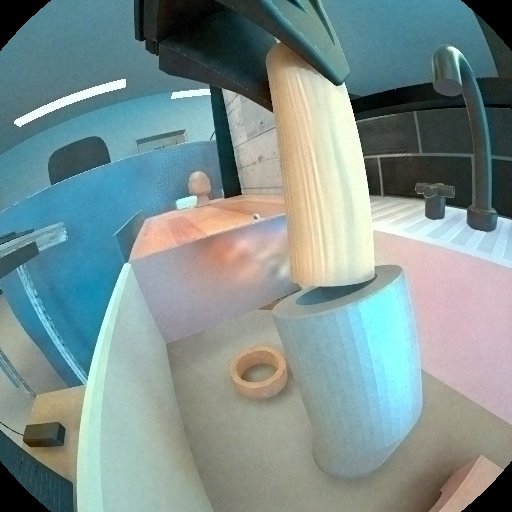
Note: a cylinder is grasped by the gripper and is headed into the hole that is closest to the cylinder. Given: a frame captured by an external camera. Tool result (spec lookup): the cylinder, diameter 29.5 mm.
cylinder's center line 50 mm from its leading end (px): [317, 137]
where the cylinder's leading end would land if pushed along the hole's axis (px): [336, 287]
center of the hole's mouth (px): [336, 287]
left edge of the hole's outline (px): [295, 300]
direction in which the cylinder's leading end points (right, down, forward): [0.09, 0.99, 0.08]
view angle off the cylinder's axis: 79°

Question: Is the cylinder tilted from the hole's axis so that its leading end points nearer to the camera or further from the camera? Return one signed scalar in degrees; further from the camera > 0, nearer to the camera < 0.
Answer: 3

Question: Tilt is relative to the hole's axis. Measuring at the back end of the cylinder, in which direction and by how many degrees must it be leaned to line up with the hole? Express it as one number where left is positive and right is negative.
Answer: +16°

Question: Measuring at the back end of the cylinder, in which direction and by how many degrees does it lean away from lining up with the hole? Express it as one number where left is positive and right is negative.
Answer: -16°
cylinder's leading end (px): [332, 276]
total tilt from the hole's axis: 16°
